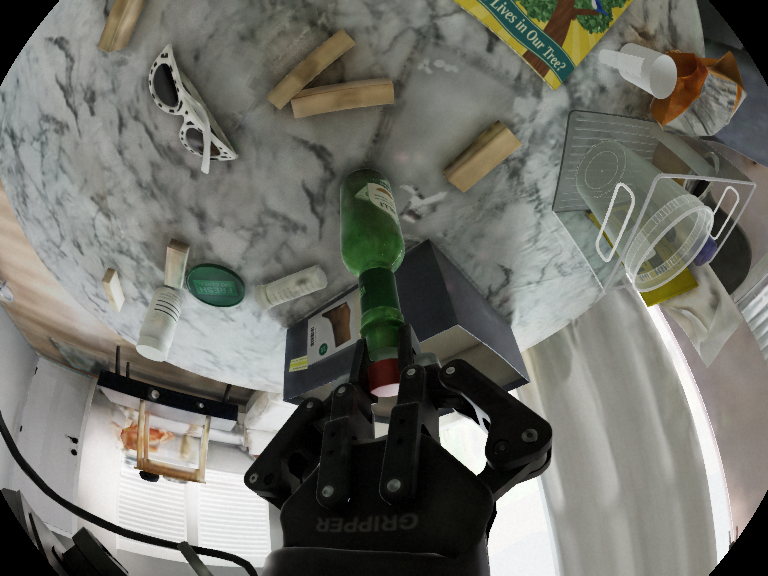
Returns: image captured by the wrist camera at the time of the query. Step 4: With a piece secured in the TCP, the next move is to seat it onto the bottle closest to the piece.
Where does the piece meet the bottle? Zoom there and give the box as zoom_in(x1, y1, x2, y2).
zoom_in(340, 320, 440, 420)
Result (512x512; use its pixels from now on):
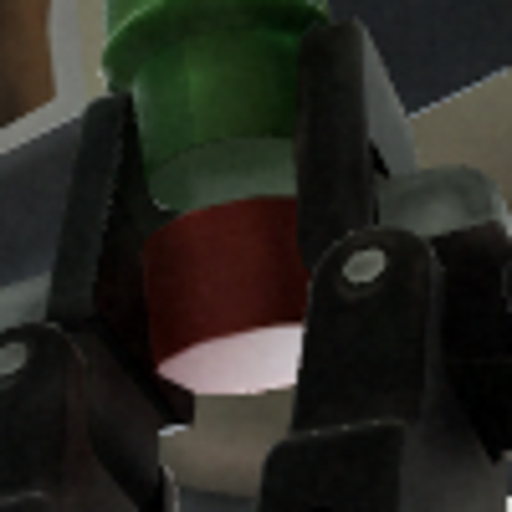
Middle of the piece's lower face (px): (247, 238)
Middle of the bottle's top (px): (236, 179)
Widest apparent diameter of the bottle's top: 184 px
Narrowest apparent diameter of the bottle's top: 79 px
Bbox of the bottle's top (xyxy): [145, 136, 328, 218]
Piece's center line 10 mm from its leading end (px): (260, 323)
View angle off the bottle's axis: 64 deg
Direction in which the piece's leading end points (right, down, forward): [-0.14, -0.79, 0.60]
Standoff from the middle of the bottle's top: 7 mm
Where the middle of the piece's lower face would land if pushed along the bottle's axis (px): (240, 181)
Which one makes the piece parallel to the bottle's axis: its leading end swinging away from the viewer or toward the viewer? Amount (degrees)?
Away, 2 deg
